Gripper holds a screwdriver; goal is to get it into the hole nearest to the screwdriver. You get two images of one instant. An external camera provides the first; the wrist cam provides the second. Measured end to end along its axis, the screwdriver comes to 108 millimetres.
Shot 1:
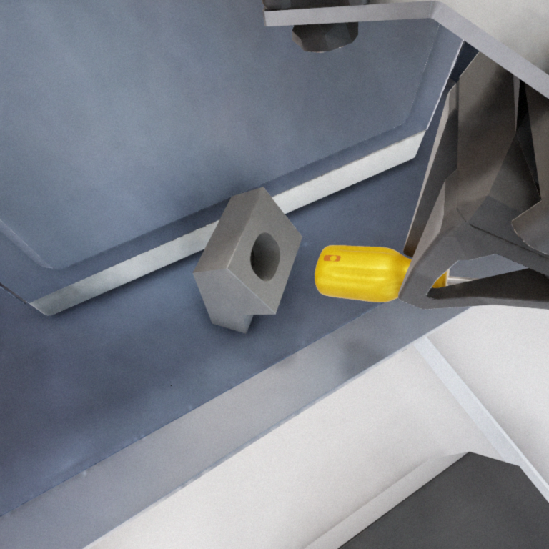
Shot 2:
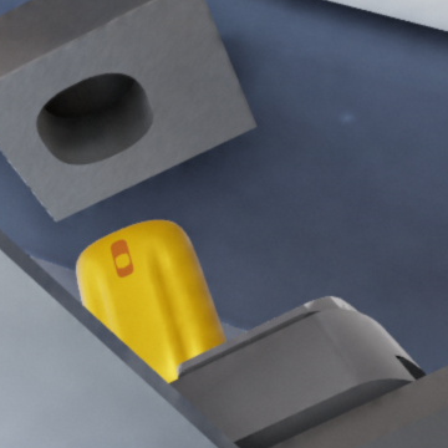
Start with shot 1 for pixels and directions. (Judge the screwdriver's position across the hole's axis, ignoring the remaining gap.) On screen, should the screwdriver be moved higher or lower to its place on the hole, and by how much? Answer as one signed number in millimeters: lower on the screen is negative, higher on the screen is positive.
+11.2 mm
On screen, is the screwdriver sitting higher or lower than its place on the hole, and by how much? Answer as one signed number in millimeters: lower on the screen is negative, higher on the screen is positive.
-11.2 mm
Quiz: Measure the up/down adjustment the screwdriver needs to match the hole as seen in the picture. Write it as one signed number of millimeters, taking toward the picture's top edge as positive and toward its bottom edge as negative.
+11.2 mm
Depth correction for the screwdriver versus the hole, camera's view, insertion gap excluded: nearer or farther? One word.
nearer
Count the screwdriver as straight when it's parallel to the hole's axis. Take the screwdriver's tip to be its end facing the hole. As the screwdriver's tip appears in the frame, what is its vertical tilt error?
Tip tilted up
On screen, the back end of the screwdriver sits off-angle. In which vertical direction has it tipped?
Down
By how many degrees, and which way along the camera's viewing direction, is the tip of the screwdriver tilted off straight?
8° toward the camera
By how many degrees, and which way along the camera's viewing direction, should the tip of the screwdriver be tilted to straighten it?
8° away from the camera
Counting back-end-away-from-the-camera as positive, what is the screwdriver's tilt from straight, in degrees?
8 degrees
